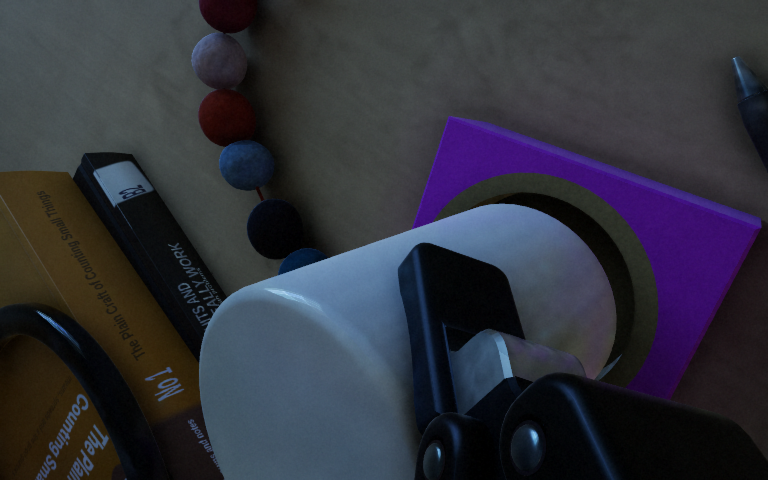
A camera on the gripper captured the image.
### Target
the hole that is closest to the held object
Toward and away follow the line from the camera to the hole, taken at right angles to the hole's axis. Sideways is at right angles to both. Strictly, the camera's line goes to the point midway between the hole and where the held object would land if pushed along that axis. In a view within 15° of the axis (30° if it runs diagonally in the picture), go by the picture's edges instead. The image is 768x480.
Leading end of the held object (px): (513, 301)
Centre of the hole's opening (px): (522, 296)
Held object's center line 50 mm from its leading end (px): (424, 365)
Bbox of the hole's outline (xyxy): [431, 192, 634, 397]
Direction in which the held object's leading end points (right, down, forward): [0.62, -0.23, 0.75]
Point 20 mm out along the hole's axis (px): (499, 309)
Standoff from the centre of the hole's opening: 8.3 mm
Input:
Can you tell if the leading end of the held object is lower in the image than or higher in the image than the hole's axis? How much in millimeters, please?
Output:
Lower, 0.1 mm
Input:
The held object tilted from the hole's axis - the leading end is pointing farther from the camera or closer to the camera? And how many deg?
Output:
Closer, 9°
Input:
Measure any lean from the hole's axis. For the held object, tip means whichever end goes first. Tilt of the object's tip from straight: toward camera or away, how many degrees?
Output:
Toward, 9°
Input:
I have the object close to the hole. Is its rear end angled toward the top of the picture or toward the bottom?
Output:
Bottom
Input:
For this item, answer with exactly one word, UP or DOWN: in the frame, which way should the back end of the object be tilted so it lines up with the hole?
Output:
UP
